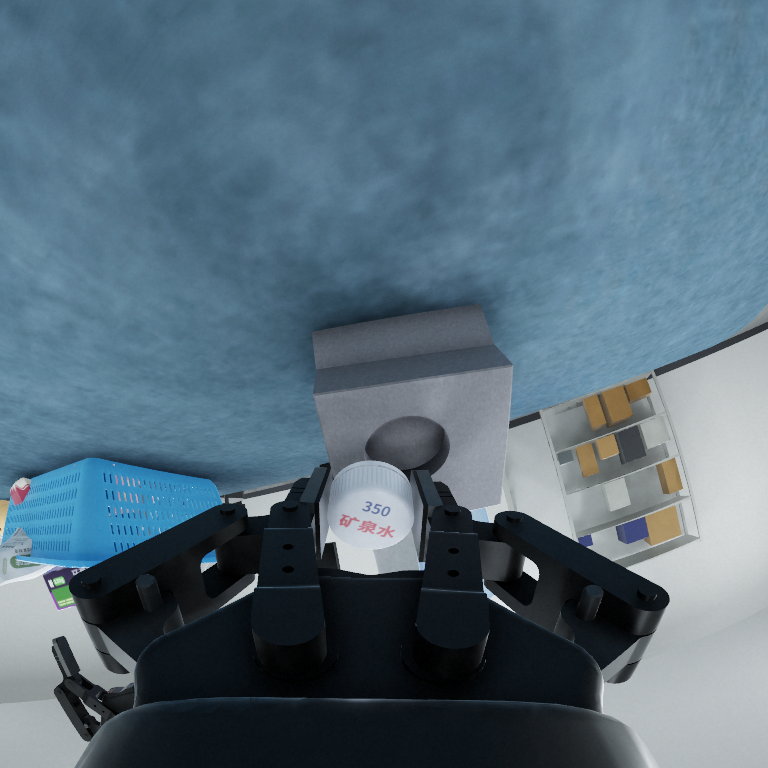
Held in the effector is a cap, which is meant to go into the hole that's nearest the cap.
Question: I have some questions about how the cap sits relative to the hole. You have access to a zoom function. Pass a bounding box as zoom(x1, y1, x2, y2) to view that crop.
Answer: zoom(190, 300, 490, 600)
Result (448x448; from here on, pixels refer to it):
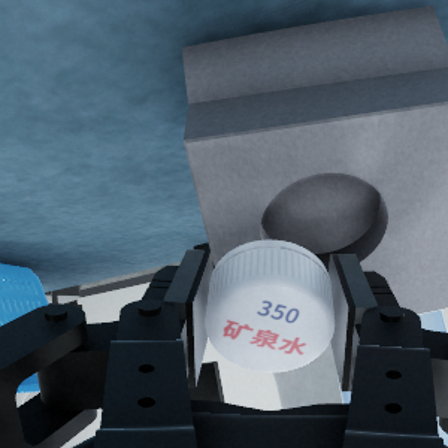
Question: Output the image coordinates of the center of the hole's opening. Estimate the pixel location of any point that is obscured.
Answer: (325, 227)
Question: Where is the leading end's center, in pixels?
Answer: (270, 289)
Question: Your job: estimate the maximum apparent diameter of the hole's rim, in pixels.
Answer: 129 px
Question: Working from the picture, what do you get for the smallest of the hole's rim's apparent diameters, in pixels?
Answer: 99 px
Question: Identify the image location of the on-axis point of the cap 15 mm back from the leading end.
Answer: (269, 325)
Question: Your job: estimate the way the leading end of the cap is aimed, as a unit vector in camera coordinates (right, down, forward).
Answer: [-0.02, -0.36, 0.93]
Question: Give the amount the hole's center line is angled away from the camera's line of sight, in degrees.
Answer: 39 deg
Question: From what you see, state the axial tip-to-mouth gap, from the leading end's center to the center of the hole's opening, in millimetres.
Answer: 20.4 mm
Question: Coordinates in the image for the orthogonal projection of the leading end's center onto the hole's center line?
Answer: (336, 273)
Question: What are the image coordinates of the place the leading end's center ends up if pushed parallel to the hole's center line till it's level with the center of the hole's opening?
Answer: (265, 242)
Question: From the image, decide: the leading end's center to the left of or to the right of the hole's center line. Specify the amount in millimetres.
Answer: Left, 18.4 mm
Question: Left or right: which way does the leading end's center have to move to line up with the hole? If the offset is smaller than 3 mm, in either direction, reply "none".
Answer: Right
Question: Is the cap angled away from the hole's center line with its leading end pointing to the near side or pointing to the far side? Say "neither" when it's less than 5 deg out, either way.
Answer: Far side
